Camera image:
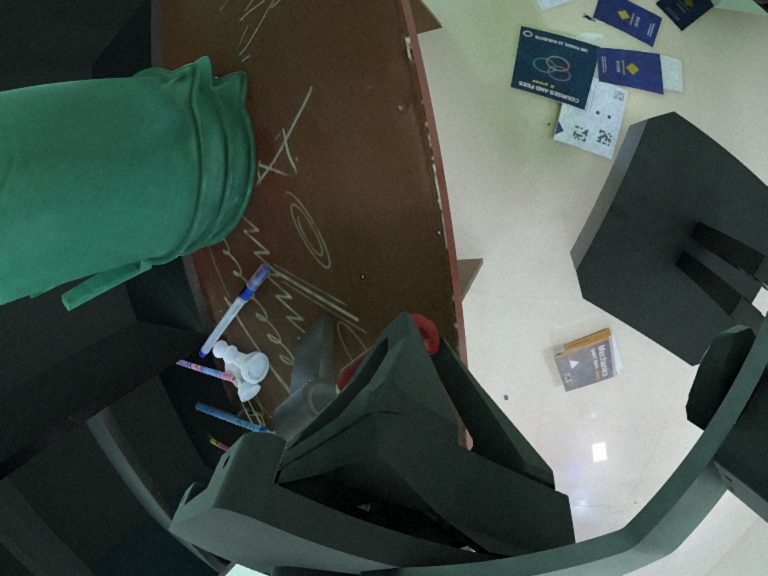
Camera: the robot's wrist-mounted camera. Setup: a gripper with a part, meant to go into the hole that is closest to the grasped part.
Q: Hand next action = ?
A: Tilt the part's rear end 2.8° away from the camera, pivoting on its leading end. Shift the part 0.0037 m away from the camera. Then guide it straight in.
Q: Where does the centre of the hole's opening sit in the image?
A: (326, 401)
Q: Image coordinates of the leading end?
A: (342, 389)
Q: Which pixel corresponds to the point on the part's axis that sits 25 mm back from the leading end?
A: (369, 370)
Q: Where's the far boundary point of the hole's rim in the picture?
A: (336, 394)
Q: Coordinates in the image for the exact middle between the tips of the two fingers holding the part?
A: (415, 334)
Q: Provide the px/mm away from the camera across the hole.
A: 1.3
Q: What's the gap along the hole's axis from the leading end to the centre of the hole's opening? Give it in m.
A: 0.0221 m
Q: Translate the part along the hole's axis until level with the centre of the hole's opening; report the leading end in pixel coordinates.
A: (321, 403)
